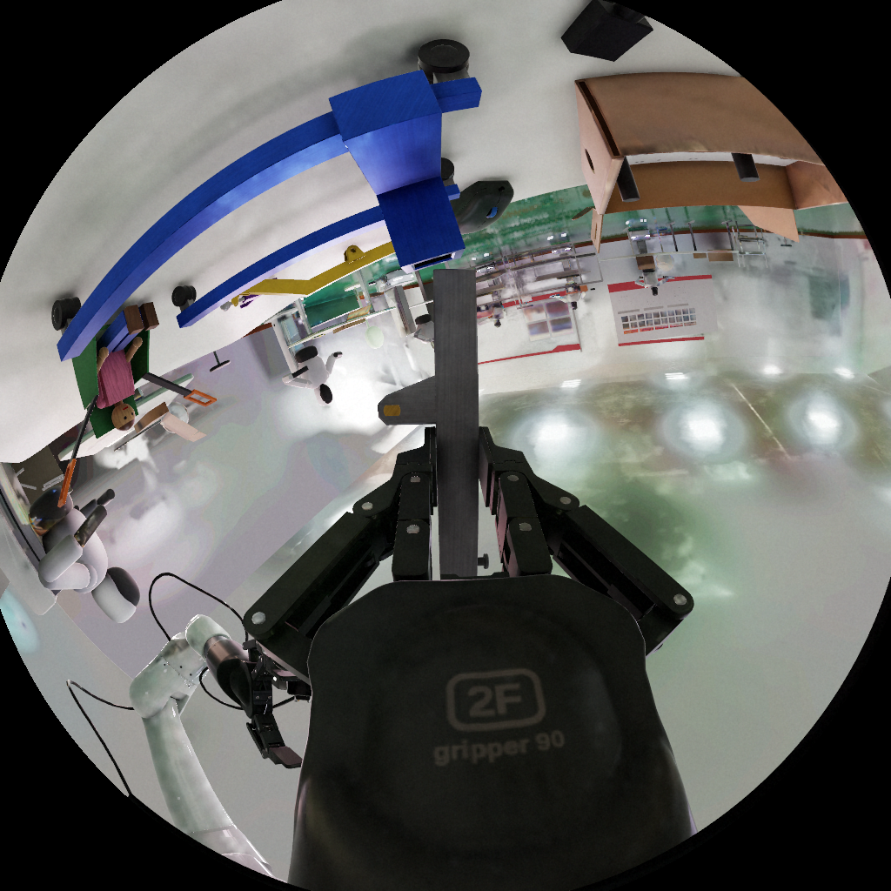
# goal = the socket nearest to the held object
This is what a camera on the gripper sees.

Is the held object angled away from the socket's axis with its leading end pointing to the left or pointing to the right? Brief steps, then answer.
Leading end at (453, 275)
50 mm back along its center line: (455, 372)
If it were straight, that would be at (480, 367)
The difference has a component of 25.3 px to the left
At about 1.98 px/mm, that's 25.3 / 1.98 = 12.8 mm
Its tail end leans asin(12.8 / 50) = 15° that way, so its leading end points to the right
Answer: right
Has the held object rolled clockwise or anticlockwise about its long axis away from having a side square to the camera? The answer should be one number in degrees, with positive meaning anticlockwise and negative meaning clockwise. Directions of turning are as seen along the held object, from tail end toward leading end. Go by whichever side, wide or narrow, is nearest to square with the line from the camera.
-3
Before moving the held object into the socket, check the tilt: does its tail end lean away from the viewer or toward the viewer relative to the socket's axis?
toward
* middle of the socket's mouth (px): (433, 261)
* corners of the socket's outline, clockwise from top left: (411, 265), (454, 252), (452, 258), (415, 269)
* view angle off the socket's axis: 82°
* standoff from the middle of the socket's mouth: 10.5 mm
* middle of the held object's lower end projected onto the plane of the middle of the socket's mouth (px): (447, 255)
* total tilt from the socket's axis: 21°
